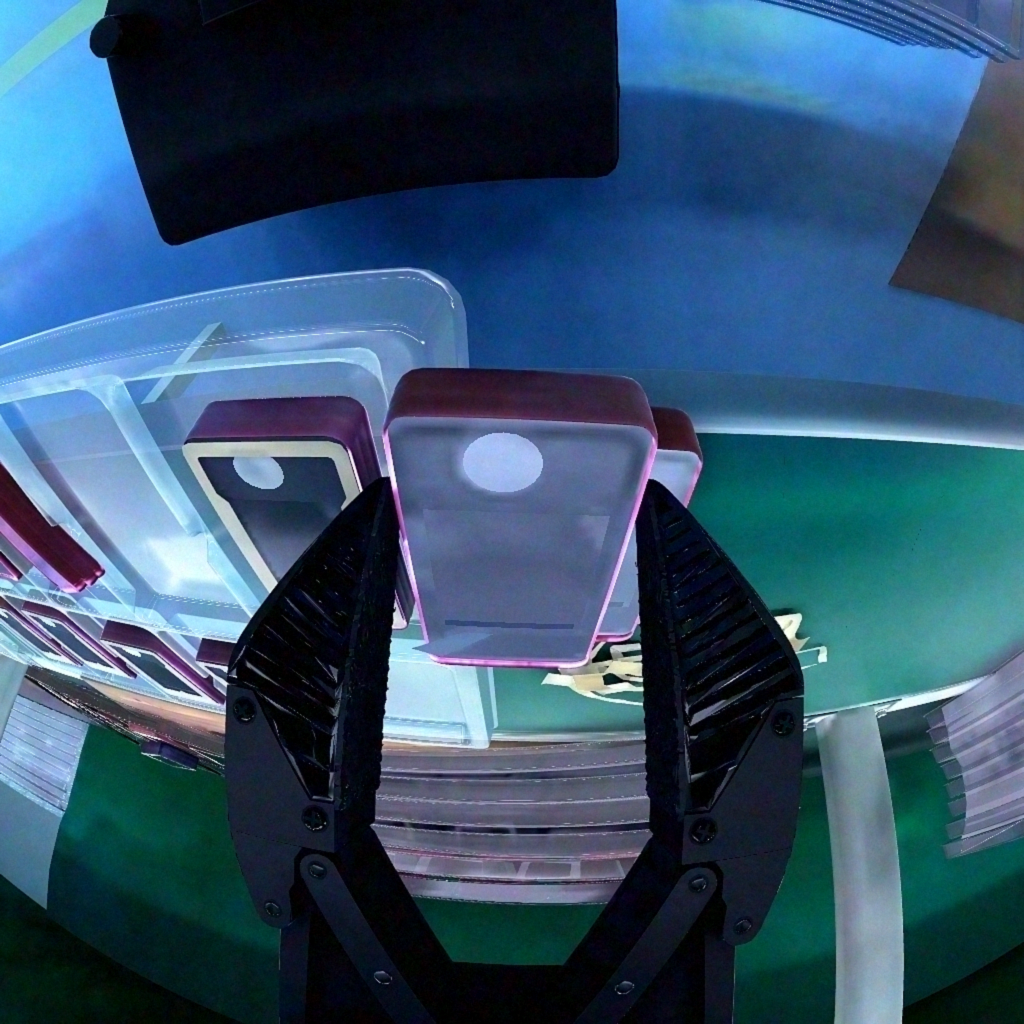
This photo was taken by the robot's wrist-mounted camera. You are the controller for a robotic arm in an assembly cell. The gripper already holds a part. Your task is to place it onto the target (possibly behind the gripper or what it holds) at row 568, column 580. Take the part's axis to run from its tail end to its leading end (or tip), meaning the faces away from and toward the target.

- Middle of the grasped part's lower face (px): (513,538)
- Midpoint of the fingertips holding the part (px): (517,467)
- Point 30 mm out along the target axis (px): (583,659)
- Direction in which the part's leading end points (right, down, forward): [0.02, -0.74, 0.68]
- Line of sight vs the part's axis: 50.3 degrees
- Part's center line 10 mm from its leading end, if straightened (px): (512,568)

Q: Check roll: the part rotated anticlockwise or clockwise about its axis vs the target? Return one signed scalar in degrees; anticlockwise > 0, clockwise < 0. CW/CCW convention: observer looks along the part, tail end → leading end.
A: 0.1

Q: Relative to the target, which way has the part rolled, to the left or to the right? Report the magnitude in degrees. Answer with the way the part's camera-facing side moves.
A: 0.1 degrees left

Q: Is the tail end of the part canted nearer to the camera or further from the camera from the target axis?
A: Nearer

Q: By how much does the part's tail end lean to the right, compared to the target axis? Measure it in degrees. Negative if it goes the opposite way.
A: 1.1

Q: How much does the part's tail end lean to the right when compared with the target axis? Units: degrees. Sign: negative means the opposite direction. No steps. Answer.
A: 1.1

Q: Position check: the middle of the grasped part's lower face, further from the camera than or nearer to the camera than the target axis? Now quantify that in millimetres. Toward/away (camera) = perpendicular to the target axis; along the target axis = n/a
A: 19.0 mm nearer

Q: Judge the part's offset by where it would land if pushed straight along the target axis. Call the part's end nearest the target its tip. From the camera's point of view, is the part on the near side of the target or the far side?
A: The near side.

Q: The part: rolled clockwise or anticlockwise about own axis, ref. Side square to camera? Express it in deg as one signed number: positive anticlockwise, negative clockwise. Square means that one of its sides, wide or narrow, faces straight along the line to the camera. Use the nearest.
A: -1.0
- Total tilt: 2.4 degrees
